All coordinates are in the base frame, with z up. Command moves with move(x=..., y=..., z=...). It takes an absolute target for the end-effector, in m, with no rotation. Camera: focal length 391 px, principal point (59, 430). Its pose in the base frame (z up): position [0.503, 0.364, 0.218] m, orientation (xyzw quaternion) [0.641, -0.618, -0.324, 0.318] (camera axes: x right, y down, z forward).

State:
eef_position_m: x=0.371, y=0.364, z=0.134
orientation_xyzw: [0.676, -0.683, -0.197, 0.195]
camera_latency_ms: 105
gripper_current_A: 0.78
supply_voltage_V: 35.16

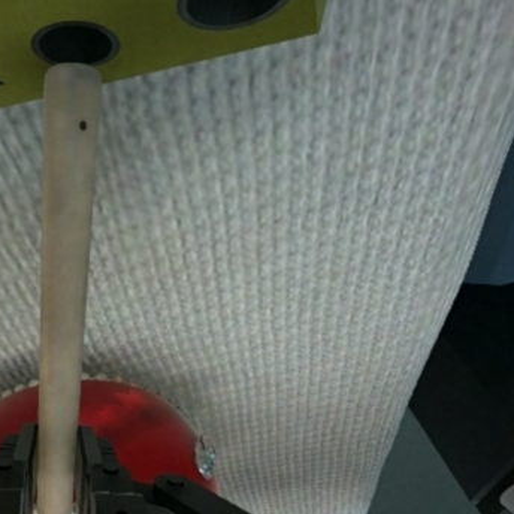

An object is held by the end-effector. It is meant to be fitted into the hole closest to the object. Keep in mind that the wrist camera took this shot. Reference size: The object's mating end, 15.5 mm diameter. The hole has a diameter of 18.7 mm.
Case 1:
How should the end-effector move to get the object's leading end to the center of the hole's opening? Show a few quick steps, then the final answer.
Now at x=0.371, y=0.364, z=0.134
Move by x=0.005, y=0.000, z=0.002
x: 0.371 + 0.005 = 0.376
y: 0.364 + 0.000 = 0.364
z: 0.134 + 0.002 = 0.136
Answer: move(x=0.376, y=0.364, z=0.136)
